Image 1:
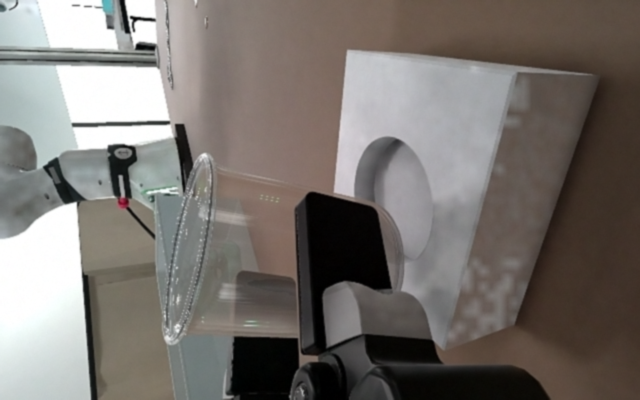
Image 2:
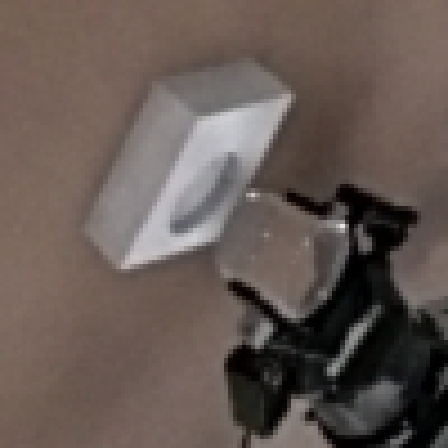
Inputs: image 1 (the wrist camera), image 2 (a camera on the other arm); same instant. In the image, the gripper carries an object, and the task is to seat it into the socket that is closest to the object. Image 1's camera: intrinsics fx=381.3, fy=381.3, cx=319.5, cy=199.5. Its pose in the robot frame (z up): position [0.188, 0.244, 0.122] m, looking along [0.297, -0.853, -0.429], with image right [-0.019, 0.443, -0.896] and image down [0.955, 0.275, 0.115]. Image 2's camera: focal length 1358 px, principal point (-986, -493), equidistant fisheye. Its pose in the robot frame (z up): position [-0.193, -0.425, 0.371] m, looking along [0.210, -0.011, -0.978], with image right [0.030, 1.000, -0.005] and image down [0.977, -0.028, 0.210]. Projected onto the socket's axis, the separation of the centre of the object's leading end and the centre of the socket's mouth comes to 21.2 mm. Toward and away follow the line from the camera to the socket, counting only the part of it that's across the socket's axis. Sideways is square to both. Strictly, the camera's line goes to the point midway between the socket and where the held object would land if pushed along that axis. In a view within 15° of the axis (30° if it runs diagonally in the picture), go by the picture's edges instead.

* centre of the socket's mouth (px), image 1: (387, 201)
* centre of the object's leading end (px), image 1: (365, 269)
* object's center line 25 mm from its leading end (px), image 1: (297, 260)
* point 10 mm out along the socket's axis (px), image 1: (365, 204)
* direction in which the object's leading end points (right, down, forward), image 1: [0.88, 0.19, 0.44]
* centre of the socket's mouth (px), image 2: (205, 194)
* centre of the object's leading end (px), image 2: (240, 231)
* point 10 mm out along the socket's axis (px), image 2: (216, 205)
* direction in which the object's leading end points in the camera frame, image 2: [0.08, 0.09, 0.99]
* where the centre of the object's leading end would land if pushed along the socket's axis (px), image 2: (216, 208)
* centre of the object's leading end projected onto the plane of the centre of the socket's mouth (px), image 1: (416, 257)

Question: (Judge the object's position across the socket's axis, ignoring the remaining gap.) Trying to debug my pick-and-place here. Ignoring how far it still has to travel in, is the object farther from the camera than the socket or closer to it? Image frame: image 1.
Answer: Closer

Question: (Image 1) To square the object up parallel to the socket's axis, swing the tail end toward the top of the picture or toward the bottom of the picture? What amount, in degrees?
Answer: 17 degrees down

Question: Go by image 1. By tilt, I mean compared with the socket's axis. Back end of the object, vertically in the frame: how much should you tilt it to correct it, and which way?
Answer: 17°, down

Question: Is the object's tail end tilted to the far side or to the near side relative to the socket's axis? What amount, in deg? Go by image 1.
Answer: 5 degrees to the near side

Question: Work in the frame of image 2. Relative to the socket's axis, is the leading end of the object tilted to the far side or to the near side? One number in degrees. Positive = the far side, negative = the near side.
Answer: 14

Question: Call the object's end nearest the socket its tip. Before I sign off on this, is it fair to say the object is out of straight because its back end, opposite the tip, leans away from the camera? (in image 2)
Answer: No
